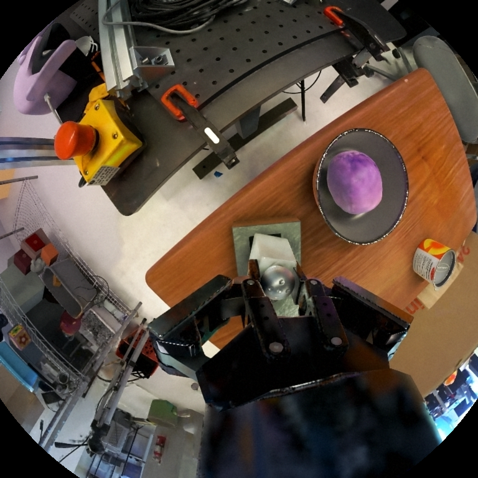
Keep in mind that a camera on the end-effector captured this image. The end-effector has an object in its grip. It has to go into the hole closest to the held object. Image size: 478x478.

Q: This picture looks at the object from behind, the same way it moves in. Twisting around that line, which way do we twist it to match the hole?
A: Counterclockwise.
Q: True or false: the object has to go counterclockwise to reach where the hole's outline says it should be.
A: True.
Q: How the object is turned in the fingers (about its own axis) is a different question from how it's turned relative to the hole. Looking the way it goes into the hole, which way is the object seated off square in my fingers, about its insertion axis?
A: Clockwise
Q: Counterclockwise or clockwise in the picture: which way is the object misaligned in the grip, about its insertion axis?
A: clockwise
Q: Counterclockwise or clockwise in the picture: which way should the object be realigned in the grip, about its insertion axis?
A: counterclockwise
